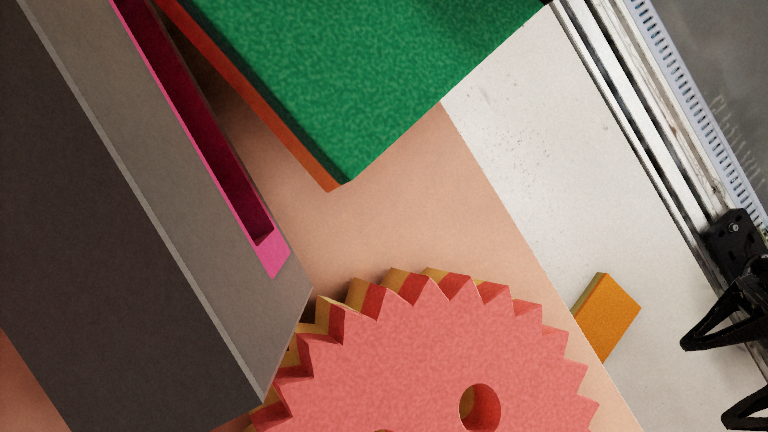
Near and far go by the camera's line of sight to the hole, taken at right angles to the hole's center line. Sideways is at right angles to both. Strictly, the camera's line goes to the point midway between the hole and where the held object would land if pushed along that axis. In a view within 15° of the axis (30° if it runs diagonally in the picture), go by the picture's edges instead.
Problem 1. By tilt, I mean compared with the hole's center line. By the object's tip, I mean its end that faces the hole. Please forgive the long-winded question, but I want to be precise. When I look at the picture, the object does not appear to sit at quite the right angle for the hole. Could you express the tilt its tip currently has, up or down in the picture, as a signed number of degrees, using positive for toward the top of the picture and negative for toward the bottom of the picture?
-7°
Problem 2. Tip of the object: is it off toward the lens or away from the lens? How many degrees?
Toward the lens, 28°
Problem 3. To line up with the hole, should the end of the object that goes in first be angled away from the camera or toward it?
away
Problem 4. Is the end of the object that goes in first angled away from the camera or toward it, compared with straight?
toward
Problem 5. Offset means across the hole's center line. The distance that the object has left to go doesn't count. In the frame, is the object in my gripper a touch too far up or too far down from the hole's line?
up
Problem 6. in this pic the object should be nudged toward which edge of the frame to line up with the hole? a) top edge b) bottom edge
b
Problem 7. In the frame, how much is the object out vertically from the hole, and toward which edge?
0.8 mm, toward the top edge
